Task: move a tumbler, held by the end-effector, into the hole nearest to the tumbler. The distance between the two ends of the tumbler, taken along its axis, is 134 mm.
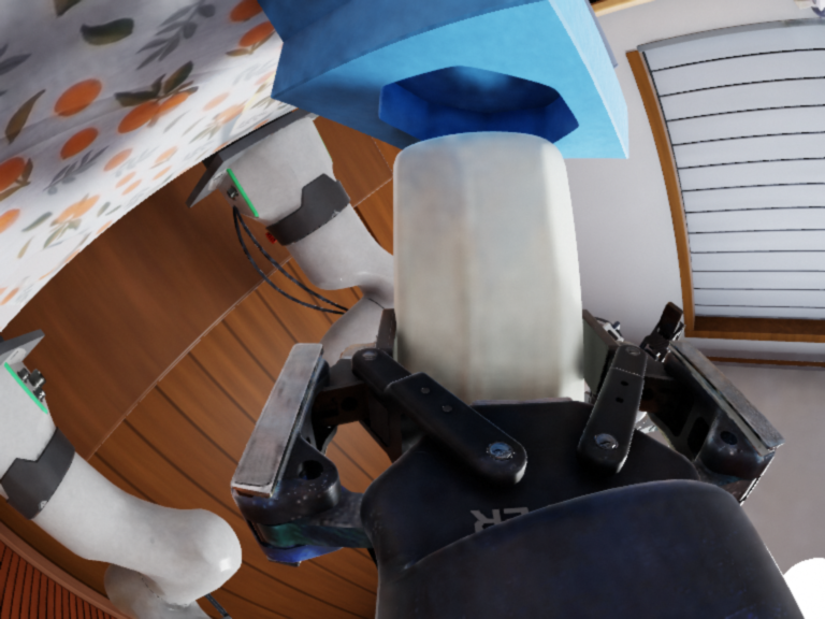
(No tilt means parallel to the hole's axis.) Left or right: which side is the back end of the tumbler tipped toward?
Right
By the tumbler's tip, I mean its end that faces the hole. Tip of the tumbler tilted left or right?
Left
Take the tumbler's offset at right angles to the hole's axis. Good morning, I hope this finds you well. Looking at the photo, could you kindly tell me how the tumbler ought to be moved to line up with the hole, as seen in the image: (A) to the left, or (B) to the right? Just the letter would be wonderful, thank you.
A
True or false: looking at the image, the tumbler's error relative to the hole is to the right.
True
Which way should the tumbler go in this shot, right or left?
It should go left.
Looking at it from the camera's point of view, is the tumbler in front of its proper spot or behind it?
behind
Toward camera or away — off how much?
19 mm away from the camera.
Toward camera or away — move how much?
19 mm toward the camera.
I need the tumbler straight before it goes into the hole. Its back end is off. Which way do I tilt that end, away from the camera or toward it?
Toward the camera.
